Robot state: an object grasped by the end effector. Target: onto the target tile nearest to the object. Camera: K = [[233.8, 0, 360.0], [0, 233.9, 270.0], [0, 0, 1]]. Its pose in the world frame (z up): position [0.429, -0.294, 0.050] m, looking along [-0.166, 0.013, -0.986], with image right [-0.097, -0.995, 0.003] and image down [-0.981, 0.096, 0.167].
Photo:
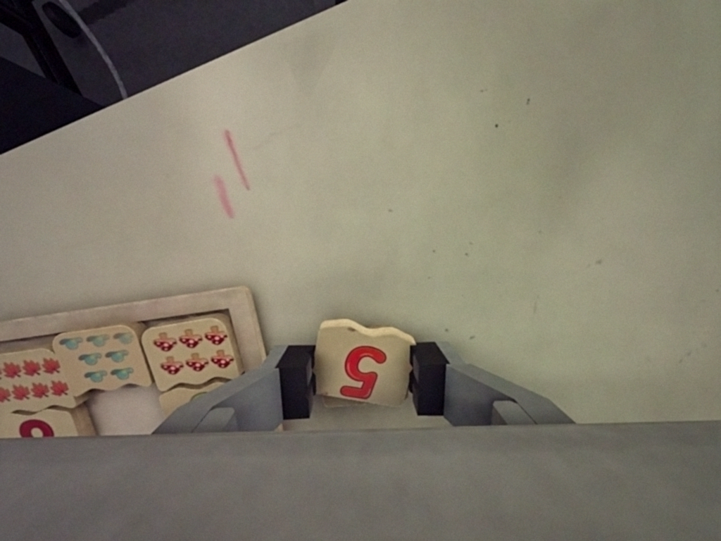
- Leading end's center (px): [362, 357]
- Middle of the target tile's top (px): [363, 373]
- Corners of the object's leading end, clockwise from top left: [322, 314], [416, 331], [399, 397], [310, 382]
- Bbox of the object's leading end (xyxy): [310, 314, 416, 397]
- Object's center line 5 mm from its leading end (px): [362, 364]
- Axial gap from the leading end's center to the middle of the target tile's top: 3.3 mm
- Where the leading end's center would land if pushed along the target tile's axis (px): [362, 352]
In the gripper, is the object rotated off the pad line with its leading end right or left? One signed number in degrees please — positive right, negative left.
0
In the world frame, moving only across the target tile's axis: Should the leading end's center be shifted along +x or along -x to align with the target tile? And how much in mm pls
-x, 8.8 mm
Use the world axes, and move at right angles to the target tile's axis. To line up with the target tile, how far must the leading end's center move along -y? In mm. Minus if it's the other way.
-0.5
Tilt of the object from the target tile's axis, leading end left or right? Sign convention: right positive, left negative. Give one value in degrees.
0
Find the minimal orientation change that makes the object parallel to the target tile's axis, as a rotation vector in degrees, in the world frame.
[0, 1, 0]
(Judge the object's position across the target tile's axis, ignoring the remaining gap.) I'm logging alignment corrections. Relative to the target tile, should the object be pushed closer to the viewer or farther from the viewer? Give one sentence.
It should be pushed farther from the viewer.
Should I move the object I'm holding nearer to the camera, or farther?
I should move it farther.
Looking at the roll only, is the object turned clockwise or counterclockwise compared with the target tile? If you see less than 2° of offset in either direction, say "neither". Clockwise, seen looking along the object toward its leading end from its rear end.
Clockwise
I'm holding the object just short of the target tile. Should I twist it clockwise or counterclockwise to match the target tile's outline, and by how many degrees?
Counterclockwise, 17 degrees.
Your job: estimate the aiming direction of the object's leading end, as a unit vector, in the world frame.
[0.01, 0.01, -1.00]
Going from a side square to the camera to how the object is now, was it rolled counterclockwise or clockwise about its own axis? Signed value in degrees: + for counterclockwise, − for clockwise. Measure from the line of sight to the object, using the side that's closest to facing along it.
-13
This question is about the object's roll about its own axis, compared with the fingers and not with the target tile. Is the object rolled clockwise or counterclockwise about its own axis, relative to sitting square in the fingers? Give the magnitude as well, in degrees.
Clockwise, 12°
